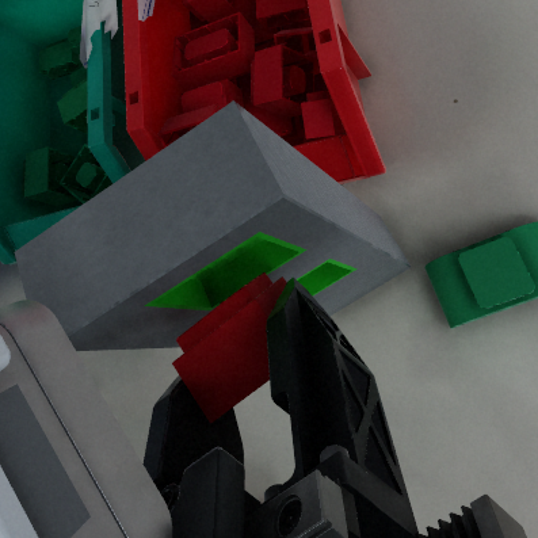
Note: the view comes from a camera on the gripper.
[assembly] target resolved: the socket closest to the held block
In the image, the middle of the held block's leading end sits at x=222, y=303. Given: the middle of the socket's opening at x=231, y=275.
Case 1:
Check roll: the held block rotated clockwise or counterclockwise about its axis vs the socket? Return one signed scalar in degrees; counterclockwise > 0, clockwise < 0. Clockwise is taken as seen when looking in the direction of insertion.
+3
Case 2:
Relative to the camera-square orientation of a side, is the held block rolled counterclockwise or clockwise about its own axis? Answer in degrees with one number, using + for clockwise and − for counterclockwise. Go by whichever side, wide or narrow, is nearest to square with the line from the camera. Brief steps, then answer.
Across its leading end, its midline runs from x=189, y=329 to x=255, y=278
Square to the camera, that would run from x=185, y=332 to x=257, y=276
So it's rolled about 24° counterclockwise
Final answer: -24
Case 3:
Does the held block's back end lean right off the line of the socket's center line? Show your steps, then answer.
Leading end at x=222, y=303
20 mm back along its center line: x=261, y=361
If it were straight, that would be at x=249, y=369
The difference has a component of 13.8 px right
At about 3.55 px/mm, that's 13.8 / 3.55 = 3.9 mm
Its back end leans asin(3.9 / 20) = 11° that way, so its leading end points left
Final answer: Yes
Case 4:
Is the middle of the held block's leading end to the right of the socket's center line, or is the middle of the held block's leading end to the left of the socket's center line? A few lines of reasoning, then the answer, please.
Leading end at x=222, y=303, socket at x=231, y=275
Gap along the axis ≈ 6.7 mm
Pushed straight in, it lands at x=213, y=283
Its miss has a component of 20.2 px left
Scale that way ≈ 3.31 px/mm
Offset = 20.2 / 3.31 = 6.1 mm
Final answer: Left
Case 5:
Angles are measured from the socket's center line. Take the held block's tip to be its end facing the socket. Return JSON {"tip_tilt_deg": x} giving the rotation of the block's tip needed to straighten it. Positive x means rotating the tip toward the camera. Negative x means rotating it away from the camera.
{"tip_tilt_deg": -13}
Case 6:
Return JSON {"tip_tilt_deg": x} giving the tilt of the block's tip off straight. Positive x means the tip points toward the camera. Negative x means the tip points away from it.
{"tip_tilt_deg": 13}
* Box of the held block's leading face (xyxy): [171, 269, 267, 342]
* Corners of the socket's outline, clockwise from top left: x=153, y=302, x=256, y=236, x=300, y=252, x=211, y=307
